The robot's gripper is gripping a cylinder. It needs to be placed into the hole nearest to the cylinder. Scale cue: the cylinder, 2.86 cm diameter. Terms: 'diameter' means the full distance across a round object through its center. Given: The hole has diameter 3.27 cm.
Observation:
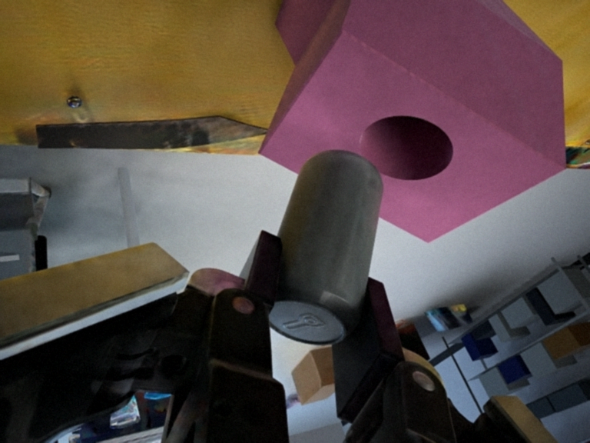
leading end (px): (341, 180)
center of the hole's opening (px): (404, 150)
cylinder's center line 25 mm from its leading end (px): (326, 237)
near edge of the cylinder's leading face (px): (346, 149)
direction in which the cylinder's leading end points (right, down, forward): [0.24, -0.75, 0.62]
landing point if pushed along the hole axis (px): (354, 136)
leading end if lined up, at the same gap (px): (395, 196)

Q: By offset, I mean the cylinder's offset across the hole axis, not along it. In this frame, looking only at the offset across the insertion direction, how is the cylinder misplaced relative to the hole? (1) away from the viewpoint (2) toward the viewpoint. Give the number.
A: 2

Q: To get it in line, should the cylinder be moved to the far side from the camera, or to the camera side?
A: To the far side from the camera, 2 mm.

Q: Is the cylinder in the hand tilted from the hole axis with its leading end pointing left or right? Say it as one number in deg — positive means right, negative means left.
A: -2

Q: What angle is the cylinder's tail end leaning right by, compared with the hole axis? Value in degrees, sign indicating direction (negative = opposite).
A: 2

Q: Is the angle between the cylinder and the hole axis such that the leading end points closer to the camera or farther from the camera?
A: farther

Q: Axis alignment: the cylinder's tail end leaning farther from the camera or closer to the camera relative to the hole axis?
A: closer
